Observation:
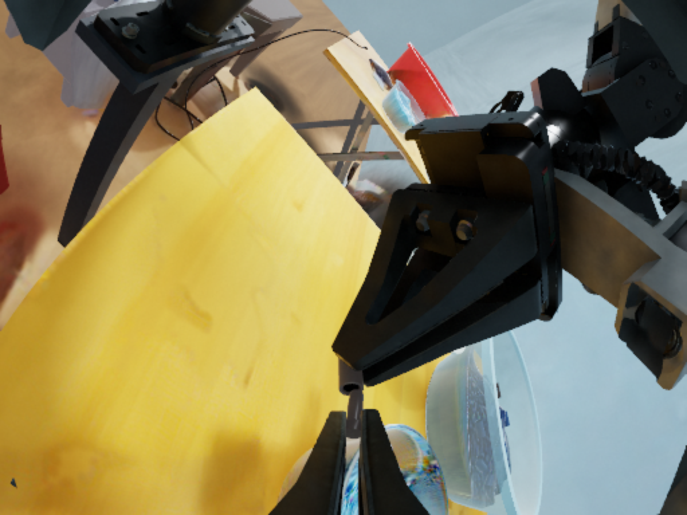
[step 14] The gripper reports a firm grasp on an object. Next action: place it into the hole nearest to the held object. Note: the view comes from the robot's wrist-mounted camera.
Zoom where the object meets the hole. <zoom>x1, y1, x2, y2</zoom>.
<zoom>270, 340, 410, 480</zoom>
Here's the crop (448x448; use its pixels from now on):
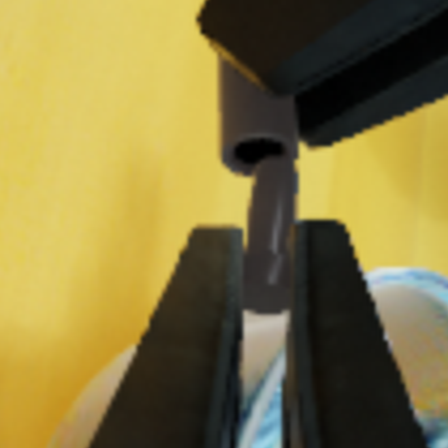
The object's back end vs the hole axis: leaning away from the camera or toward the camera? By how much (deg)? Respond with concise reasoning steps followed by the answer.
Leading end at (276, 169)
10 mm back along its center line: (269, 248)
If it were straight, that would be at (279, 249)
The difference has a component of 1.5 px toward the camera
At about 5.08 px/mm, that's 1.5 / 5.08 = 0.3 mm
Its back end leans asin(0.3 / 10) = 2° that way, so its leading end points away from the camera
Answer: toward, 2 degrees
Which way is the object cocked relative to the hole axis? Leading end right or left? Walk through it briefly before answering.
Leading end at (276, 169)
10 mm back along its center line: (269, 248)
If it were straight, that would be at (279, 249)
The difference has a component of 10.5 px left
At about 10.13 px/mm, that's 10.5 / 10.13 = 1.0 mm
Its back end leans asin(1.0 / 10) = 6° that way, so its leading end points right
Answer: right
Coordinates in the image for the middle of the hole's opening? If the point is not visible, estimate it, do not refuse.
(259, 155)
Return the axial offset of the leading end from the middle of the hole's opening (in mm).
1.9 mm
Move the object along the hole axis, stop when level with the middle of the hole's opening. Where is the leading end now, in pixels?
(276, 155)
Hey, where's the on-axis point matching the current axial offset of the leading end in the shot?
(259, 170)
